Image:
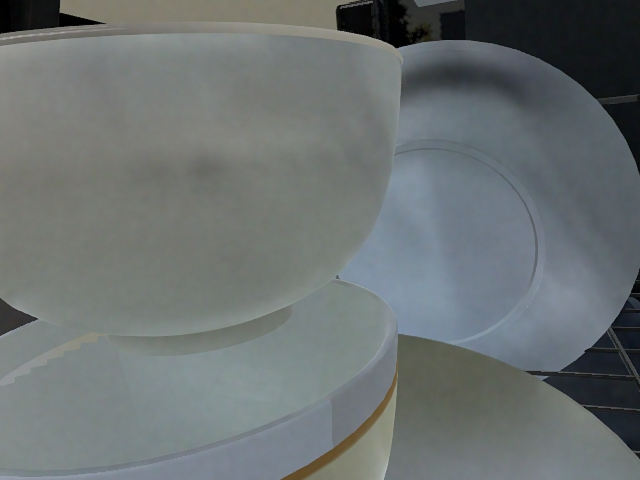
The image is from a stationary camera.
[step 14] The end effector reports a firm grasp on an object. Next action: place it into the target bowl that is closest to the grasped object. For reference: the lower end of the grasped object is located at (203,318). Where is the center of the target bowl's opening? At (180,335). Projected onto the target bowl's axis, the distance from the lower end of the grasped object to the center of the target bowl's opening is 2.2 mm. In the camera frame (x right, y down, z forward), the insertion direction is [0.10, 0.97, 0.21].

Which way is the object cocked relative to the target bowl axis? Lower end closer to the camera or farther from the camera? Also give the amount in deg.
closer, 1.4°
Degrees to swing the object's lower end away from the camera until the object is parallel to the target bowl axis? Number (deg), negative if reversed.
1.4
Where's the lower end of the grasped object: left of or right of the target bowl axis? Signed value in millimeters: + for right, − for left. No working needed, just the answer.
7
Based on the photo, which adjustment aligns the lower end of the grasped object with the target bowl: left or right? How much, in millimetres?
left, 7 mm
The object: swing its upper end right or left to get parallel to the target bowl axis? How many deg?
left, 1.3°
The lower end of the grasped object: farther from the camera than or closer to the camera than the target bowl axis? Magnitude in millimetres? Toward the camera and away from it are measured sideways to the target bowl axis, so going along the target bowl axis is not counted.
farther, 3 mm
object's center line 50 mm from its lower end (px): (178,132)
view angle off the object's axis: 72.2°
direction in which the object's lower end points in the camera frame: [0.09, 0.98, 0.18]
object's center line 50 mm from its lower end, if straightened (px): (174,132)
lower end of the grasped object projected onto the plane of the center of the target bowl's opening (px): (205,326)
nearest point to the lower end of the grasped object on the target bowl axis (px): (179,327)
